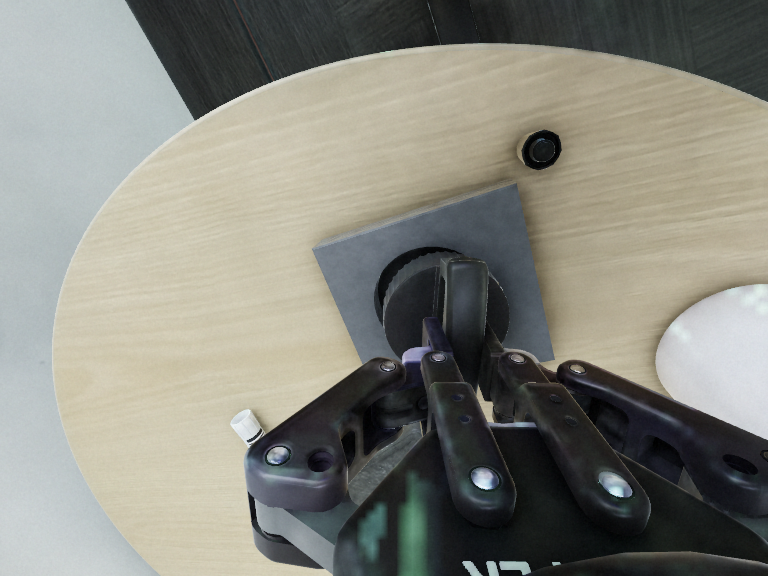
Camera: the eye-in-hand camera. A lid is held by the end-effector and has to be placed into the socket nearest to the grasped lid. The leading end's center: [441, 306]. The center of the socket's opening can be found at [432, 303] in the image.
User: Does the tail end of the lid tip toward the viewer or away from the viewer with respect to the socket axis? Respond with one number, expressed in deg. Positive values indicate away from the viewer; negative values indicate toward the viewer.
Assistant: -2.1
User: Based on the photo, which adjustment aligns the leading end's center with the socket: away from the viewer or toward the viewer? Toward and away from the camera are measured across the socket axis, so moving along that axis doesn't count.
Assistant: Away
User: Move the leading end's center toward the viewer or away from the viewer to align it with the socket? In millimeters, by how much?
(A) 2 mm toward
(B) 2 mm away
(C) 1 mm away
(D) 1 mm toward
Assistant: B
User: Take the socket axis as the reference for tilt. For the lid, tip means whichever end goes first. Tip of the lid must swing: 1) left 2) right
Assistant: 2
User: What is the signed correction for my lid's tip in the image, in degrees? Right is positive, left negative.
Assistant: 8.9°
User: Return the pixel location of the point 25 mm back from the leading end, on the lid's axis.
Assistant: [447, 326]
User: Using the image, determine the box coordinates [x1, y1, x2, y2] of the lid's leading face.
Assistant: [383, 250, 499, 356]
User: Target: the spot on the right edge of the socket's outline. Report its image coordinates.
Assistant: [493, 308]
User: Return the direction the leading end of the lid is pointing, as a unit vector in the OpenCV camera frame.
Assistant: [0.01, -0.38, 0.93]
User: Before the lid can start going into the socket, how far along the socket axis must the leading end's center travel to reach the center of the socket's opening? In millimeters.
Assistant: 6 mm
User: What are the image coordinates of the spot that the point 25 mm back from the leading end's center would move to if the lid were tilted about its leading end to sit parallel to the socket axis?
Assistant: [440, 327]
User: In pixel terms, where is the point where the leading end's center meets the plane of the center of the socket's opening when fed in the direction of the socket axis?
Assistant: [441, 301]
